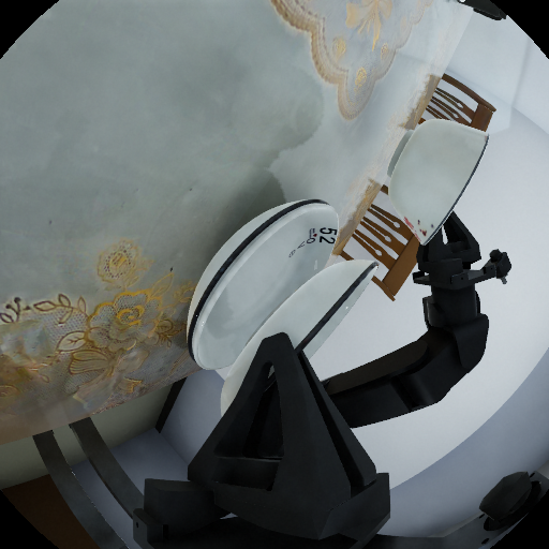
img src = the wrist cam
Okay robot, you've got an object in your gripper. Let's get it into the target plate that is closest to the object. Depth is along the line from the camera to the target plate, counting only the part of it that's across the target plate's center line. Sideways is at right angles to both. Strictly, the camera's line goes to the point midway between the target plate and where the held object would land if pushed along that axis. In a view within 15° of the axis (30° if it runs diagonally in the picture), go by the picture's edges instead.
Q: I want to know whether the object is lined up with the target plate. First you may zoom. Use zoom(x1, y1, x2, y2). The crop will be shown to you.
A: zoom(100, 150, 400, 450)
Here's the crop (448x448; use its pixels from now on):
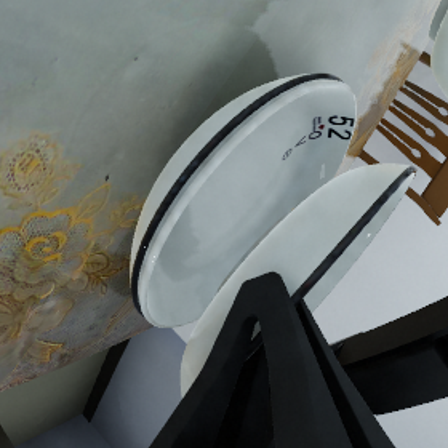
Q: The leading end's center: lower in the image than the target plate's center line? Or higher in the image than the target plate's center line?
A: Lower
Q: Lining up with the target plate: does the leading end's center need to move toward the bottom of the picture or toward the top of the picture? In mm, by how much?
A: 20.0 mm up
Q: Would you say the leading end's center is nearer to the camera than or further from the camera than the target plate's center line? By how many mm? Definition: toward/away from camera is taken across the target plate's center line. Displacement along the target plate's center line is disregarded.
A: Unclear from this view: probably between 14.0 mm nearer and 0.0 mm. A closer look or another angle would help.
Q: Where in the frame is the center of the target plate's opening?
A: (266,217)
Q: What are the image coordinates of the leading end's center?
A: (266,262)
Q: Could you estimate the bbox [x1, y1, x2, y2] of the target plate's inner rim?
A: [148, 87, 354, 324]
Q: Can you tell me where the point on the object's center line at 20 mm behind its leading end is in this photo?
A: (292,285)
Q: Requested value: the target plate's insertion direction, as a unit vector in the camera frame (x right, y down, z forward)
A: [-0.73, -0.58, 0.37]
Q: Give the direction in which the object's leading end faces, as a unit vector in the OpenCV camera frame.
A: [-0.72, -0.59, 0.36]
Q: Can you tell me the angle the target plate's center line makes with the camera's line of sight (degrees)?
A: 73
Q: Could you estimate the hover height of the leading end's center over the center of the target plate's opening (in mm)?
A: 18.8
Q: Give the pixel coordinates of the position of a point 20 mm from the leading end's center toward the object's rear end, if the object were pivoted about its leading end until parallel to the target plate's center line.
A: (292,285)
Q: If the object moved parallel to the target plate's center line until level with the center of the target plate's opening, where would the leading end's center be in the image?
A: (243,242)
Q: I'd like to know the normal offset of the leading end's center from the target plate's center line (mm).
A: 20.3
